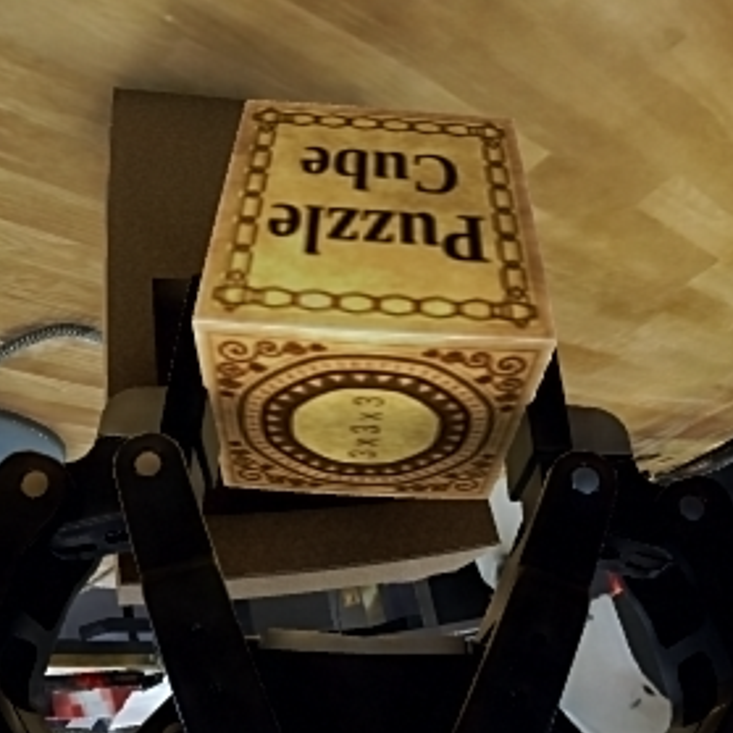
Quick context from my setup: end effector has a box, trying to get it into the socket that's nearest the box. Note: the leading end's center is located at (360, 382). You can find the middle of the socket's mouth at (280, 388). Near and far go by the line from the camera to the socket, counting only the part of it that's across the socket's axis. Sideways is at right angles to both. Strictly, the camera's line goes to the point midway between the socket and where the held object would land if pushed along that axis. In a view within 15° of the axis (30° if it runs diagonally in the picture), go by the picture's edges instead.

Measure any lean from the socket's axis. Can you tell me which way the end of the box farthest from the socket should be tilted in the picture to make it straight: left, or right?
Right

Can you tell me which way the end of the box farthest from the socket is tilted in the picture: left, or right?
Left

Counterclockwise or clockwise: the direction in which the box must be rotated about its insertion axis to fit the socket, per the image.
counterclockwise

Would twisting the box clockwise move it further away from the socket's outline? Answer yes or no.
Yes
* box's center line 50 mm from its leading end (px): (375, 232)
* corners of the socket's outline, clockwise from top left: (152, 277), (369, 284), (421, 498), (168, 517)
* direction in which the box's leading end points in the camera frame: [-0.09, 0.74, 0.67]
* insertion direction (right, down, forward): [-0.34, 0.63, 0.69]
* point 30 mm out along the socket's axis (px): (312, 326)
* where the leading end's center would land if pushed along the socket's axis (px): (346, 402)
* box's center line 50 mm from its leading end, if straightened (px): (443, 261)
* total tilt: 16 degrees
